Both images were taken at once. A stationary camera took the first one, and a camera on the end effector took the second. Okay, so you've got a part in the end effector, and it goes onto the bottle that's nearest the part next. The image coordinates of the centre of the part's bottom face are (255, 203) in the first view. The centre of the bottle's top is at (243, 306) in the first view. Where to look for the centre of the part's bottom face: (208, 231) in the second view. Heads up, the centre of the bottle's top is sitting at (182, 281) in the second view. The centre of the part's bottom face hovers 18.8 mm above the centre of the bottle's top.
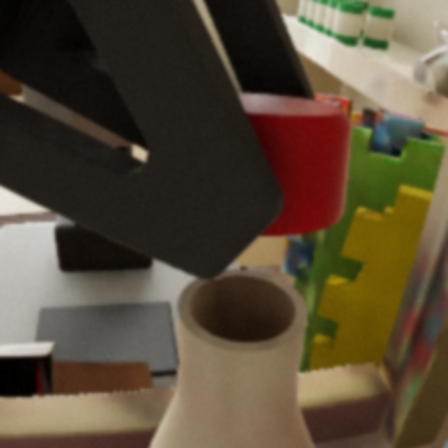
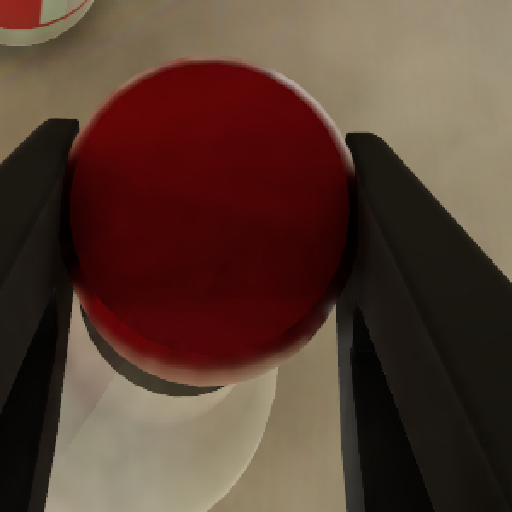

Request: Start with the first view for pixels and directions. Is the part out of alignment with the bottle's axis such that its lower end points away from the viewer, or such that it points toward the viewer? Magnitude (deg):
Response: 9.1° toward

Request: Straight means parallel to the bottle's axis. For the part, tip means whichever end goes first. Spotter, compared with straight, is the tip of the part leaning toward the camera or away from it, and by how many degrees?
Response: Toward the camera, 9.1°

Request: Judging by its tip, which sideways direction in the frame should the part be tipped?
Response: Left
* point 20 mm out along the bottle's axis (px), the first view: (252, 195)
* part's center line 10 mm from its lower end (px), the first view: (260, 134)
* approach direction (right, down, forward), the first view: [-0.15, 0.87, 0.47]
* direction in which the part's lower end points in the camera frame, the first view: [-0.10, 0.94, 0.33]
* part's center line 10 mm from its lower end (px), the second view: (209, 211)
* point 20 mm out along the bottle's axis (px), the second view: (212, 233)
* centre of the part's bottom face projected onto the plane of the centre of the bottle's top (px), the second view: (180, 276)
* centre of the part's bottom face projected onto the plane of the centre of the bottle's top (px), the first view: (246, 306)
